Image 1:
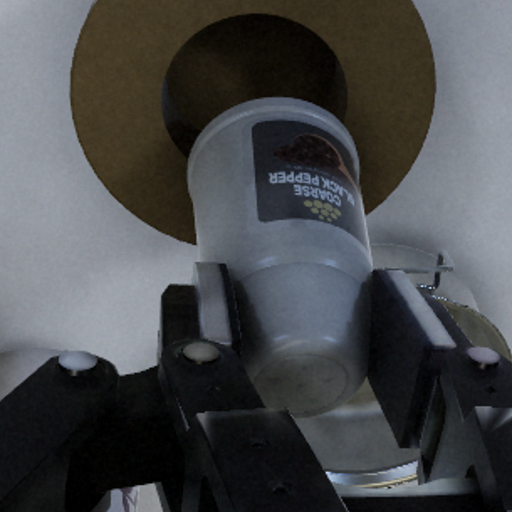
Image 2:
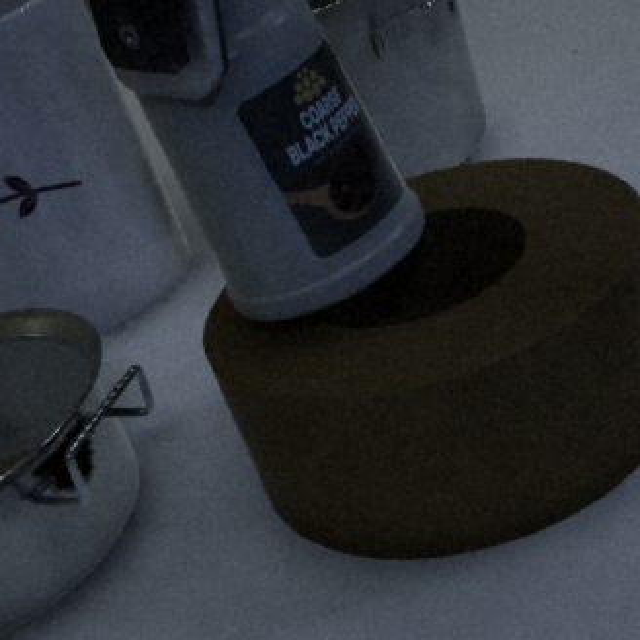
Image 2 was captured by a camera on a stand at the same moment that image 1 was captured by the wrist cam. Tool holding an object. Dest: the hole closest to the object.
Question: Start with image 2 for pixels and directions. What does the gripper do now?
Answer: Tilt the object's rear end 7 degrees right and 2 degrees closer to the camera, pivoting on its leading end. Move the object 17 mm right and 4 mm closer to the camera. Then push it straight in.
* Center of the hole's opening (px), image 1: (254, 102)
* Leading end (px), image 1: (272, 167)
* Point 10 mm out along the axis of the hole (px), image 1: (257, 119)
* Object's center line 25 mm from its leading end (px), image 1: (281, 229)
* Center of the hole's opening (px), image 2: (413, 264)
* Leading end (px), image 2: (330, 262)
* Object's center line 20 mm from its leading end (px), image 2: (289, 181)
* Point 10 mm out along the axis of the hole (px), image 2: (400, 222)
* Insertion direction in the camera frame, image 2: [0.33, 0.77, 0.54]
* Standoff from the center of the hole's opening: 5 mm
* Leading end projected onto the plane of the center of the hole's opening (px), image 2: (337, 283)
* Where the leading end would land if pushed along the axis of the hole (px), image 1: (271, 157)
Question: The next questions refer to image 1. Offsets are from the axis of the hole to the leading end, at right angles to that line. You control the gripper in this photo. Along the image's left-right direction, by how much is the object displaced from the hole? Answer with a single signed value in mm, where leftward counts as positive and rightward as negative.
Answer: -2 mm
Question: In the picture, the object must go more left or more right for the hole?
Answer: More left
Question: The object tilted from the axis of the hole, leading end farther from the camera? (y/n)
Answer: No
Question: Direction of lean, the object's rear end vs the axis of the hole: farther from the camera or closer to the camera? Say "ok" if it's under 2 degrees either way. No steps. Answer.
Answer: Farther
